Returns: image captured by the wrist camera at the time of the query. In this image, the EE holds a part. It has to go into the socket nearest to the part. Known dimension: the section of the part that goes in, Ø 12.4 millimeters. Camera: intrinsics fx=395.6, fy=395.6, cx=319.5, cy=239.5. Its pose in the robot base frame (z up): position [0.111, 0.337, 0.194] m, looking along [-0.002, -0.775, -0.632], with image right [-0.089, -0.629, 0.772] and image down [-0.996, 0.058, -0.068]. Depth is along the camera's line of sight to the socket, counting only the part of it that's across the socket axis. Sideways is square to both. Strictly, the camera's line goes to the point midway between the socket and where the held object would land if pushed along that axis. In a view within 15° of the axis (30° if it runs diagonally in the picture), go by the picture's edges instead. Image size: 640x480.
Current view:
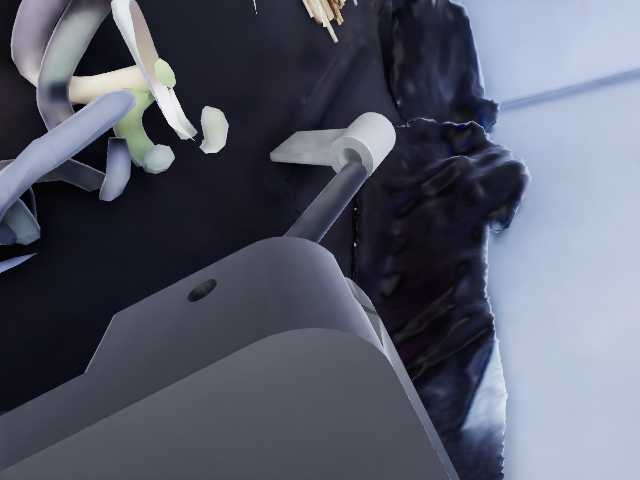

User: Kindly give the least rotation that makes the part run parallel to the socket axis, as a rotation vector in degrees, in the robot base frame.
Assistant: [0, 0, -1]
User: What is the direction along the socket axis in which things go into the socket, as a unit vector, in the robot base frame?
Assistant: [0.55, -0.84, 0.00]
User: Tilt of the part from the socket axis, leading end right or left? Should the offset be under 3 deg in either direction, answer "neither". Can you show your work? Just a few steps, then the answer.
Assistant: Leading end at (355, 172)
50 mm back along its center line: (304, 235)
If it were straight, that would be at (302, 233)
The difference has a component of 2.8 px right
At about 2.54 px/mm, that's 2.8 / 2.54 = 1.1 mm
Its back end leans asin(1.1 / 50) = 1° that way, so its leading end points left
Final answer: neither
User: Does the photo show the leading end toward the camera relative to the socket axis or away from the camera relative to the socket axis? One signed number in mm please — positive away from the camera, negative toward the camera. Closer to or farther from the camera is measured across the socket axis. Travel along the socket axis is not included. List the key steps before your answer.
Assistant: Leading end at (355, 172), socket at (350, 159)
Gap along the axis ≈ 13.3 mm
Pushed straight in, it lands at (366, 159)
Its miss has a component of 11.5 px toward the camera
Scale that way ≈ 1.61 px/mm
Offset = 11.5 / 1.61 = 7.1 mm
Final answer: -7.1
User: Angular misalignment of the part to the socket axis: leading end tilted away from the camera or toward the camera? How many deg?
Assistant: 0 deg
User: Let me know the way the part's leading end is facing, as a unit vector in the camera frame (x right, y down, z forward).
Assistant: [0.46, -0.61, 0.64]
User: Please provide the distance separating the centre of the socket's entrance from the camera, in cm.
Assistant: 20.6 cm
